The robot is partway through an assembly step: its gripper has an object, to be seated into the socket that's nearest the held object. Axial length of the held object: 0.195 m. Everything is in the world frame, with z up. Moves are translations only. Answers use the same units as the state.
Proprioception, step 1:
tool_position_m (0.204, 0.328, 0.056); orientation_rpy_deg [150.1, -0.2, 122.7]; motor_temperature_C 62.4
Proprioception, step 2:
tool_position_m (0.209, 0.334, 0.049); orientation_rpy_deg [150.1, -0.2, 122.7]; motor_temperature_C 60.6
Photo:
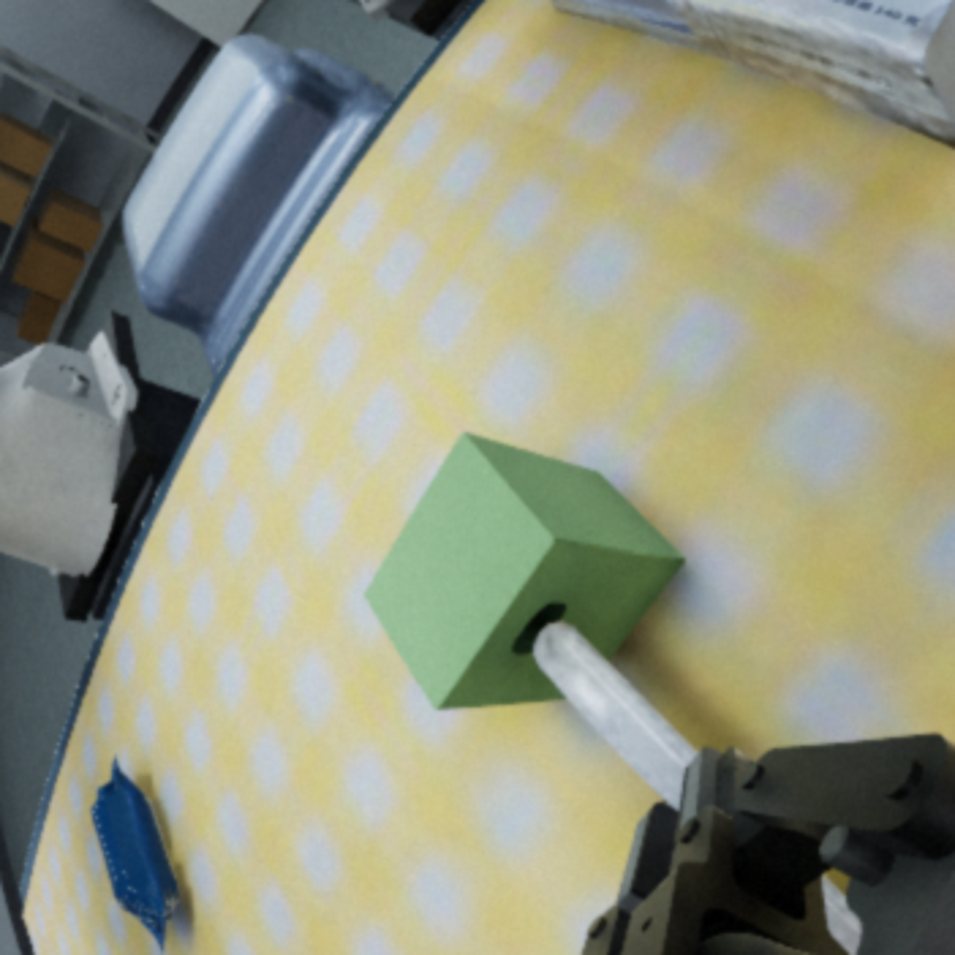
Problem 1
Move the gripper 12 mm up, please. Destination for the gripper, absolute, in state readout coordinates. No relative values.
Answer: (0.209, 0.334, 0.061)
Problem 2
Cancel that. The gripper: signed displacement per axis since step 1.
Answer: (0.005, 0.006, -0.007)
